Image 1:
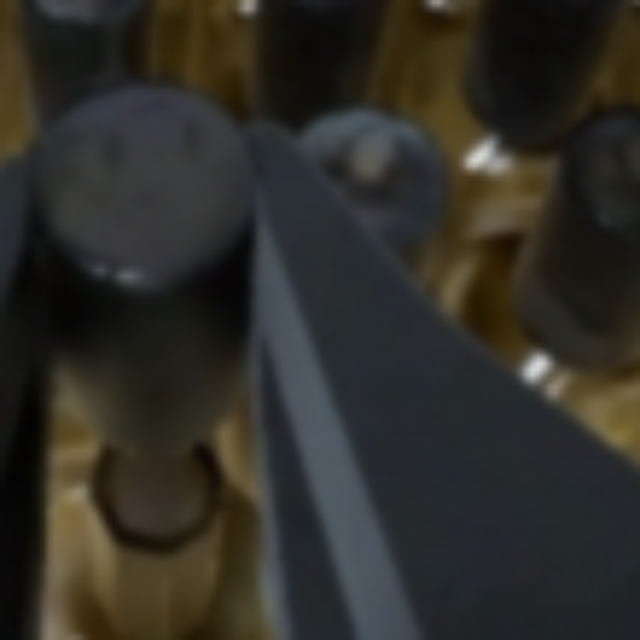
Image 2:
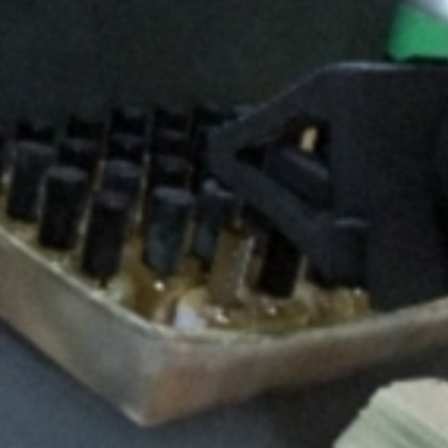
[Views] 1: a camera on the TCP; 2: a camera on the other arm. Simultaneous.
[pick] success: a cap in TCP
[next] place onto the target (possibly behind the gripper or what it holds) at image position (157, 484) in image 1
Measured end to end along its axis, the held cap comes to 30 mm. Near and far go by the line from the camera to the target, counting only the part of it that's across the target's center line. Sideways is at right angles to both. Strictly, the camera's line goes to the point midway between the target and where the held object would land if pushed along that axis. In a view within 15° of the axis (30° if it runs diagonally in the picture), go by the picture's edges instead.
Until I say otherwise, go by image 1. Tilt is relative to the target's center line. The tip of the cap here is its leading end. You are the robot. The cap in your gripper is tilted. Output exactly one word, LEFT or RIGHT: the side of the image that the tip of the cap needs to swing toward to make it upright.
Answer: LEFT
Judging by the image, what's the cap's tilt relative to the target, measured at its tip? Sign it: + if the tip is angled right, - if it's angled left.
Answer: 2°
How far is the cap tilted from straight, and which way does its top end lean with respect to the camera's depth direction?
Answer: 2 degrees, top end toward the camera
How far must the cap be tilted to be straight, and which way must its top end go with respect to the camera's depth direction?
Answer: 2 degrees, top end away from the camera
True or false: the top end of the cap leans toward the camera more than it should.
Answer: True
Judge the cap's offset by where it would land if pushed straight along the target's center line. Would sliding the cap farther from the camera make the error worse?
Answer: Yes
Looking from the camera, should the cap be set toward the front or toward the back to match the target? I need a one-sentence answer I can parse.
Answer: It should be set toward the front.
